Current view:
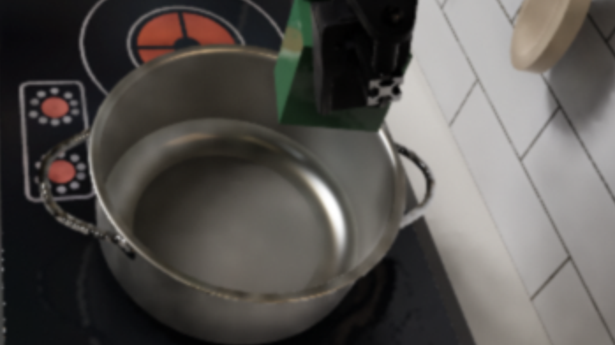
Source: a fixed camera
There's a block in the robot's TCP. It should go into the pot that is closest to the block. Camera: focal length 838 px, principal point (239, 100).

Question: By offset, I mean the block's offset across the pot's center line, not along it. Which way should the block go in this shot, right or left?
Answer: It should go left.

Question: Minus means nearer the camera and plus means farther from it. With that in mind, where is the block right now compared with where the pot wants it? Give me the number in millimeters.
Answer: +12.5 mm

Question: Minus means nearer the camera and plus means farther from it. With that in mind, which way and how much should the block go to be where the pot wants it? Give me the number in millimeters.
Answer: -12.5 mm
